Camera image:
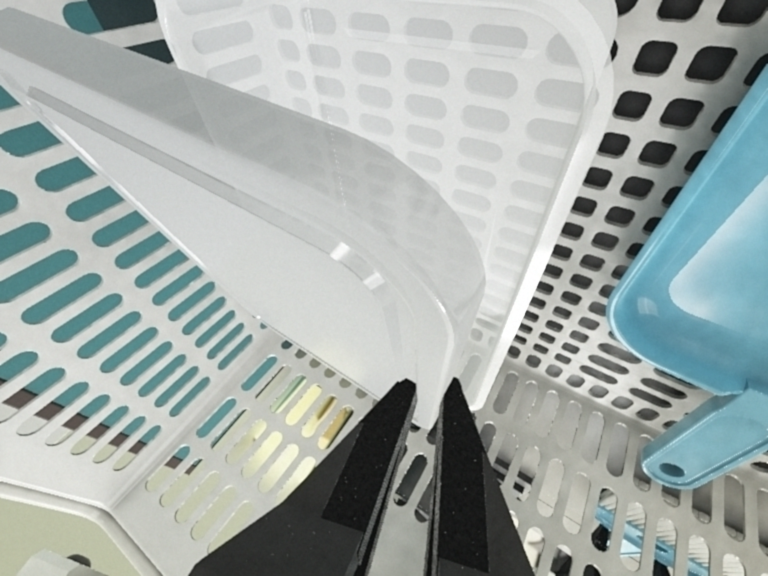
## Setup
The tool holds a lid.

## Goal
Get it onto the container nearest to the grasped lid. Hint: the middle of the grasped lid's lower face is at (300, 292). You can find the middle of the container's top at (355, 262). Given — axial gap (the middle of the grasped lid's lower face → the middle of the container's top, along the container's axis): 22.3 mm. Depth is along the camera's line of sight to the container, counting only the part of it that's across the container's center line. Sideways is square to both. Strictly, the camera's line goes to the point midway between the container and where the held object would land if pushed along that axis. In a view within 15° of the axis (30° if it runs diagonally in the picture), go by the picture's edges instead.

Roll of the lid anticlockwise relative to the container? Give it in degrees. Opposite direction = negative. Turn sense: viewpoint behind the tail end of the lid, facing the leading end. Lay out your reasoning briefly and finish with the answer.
Across its leading end, its midline runs from (190, 227) to (451, 381)
Matched to the container, that would run from (197, 234) to (452, 377)
So it's rolled about 5° clockwise
=> -5
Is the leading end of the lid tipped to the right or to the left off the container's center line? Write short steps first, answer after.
Leading end at (300, 292)
10 mm back along its center line: (285, 309)
If it were straight, that would be at (284, 307)
The difference has a component of 2.0 px to the right
At about 2.31 px/mm, that's 2.0 / 2.31 = 0.9 mm
Its tail end leans asin(0.9 / 10) = 5° that way, so its leading end points to the left
=> left
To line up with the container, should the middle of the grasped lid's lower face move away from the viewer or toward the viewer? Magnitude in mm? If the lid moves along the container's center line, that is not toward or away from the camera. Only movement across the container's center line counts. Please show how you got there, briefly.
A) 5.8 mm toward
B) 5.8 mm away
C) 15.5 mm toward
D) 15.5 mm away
Leading end at (300, 292), container at (355, 262)
Gap along the axis ≈ 22.3 mm
Pushed straight on, it lands at (330, 261)
Its miss has a component of 16.3 px away from the viewer
Scale that way ≈ 1.05 px/mm
Offset = 16.3 / 1.05 = 15.5 mm
=> C
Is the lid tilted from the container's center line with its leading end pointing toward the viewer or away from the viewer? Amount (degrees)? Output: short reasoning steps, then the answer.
If it were straight, the lid would be seen about 69° from end-on
It's seen about 78° from end-on
Its tail end leans 78 - 69 = 9° away from the viewer, so its leading end points toward the viewer
=> 9° toward
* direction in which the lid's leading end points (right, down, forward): [0.54, -0.76, 0.35]
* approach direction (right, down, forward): [0.54, -0.67, 0.51]
